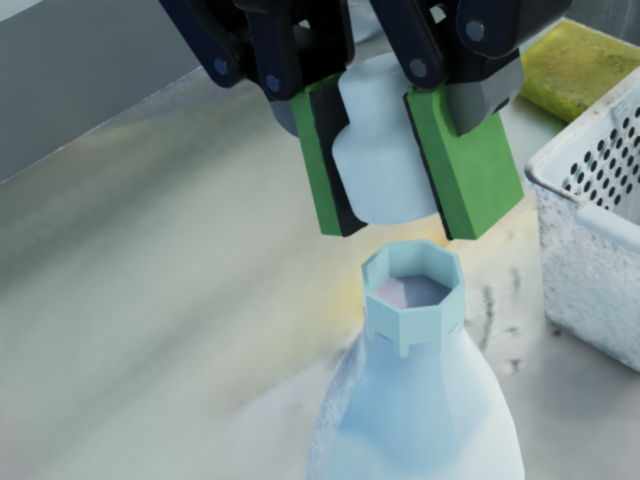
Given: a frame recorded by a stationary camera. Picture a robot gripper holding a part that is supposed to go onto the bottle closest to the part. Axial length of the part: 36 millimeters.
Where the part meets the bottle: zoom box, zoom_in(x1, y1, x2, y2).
zoom_in(240, 0, 630, 390)
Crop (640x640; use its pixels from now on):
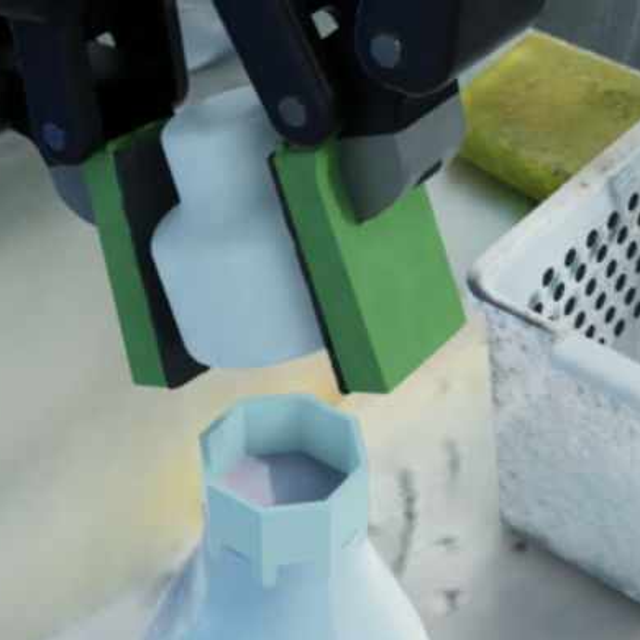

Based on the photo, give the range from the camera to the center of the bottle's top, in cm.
28.3 cm

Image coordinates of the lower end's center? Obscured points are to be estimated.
(292, 317)

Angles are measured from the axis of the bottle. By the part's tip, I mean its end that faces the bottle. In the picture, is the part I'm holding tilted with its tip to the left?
No

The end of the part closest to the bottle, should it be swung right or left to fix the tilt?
It should be swung left.

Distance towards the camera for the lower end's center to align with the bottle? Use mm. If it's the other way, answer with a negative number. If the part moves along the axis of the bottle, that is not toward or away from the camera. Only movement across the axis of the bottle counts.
3

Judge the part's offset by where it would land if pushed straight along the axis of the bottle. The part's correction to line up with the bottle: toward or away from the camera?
Toward

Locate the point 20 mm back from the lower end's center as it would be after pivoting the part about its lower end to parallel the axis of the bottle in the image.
(293, 217)

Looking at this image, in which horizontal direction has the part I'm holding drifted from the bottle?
To the right.

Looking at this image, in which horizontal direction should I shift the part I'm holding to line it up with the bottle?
To the left.

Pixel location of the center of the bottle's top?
(283, 449)

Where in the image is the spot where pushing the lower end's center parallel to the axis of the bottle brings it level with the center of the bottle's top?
(292, 436)

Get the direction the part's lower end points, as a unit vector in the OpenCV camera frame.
[0.35, 0.85, 0.40]

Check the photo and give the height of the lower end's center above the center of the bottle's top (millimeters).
27

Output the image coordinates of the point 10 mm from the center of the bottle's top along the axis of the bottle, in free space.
(283, 407)

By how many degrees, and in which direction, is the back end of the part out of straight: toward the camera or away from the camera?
17°, away from the camera

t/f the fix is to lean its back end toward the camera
true
